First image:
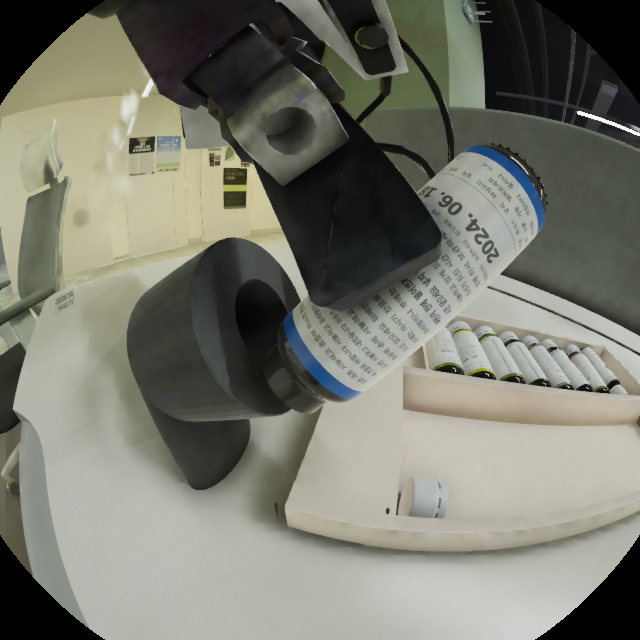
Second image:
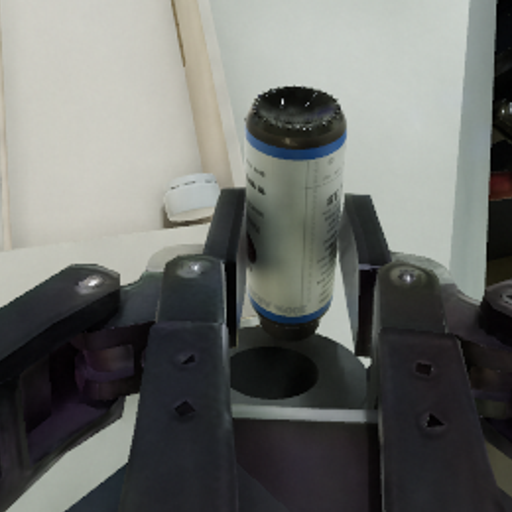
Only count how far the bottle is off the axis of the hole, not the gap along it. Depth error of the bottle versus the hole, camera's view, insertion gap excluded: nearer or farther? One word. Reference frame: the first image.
nearer

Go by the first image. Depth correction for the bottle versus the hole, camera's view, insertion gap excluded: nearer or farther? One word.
farther

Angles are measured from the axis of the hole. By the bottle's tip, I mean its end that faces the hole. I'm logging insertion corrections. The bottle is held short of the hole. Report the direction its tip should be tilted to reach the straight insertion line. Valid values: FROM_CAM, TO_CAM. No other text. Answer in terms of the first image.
FROM_CAM

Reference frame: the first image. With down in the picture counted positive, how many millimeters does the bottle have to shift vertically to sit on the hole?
-17 mm

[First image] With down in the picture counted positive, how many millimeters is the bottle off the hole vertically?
17 mm

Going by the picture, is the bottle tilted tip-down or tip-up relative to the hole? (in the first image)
tip-down

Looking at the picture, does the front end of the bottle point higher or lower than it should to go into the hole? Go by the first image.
lower
